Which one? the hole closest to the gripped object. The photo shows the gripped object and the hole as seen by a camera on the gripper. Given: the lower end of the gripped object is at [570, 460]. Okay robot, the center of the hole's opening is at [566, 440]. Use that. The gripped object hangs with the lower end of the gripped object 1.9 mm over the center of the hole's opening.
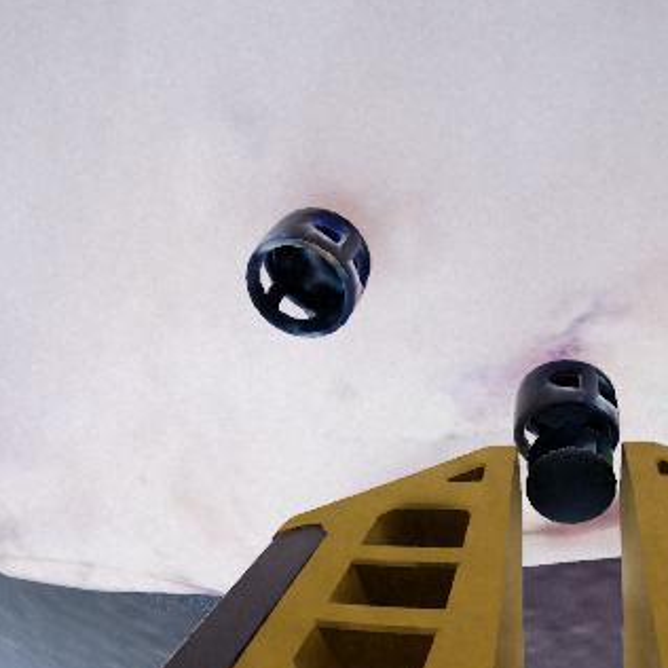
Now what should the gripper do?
Swing the gripped object's back end 11 degrees farther from the camera, pivoting on its leading end. Shift the gripped object 0.003 m closer to the camera. Then slide it straight in.
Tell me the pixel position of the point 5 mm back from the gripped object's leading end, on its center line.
[570, 480]
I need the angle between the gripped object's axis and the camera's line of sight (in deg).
34 degrees
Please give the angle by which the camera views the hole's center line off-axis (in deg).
44 degrees
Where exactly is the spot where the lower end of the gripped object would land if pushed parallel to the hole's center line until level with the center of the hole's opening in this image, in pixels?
[570, 452]
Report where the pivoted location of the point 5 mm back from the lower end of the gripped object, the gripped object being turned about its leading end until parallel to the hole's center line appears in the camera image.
[570, 485]
